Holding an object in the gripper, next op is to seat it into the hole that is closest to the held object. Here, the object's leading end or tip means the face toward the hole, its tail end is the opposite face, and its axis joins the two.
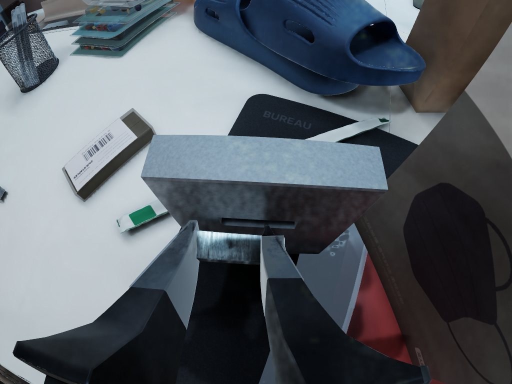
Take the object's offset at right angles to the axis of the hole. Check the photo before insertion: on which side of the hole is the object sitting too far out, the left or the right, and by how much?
The left, 13.0 mm

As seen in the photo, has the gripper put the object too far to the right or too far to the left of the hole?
It has put it too far to the left.

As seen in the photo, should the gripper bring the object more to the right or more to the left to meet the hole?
It should bring it more to the right.

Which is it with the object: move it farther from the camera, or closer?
Move it closer to the camera, 3.1 mm.

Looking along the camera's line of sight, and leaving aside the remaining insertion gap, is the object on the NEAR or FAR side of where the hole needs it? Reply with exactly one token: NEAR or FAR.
FAR

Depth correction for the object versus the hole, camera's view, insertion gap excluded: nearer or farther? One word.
nearer

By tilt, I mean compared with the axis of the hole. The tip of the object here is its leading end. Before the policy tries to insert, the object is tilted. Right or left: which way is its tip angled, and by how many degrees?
Left, 2.3 degrees
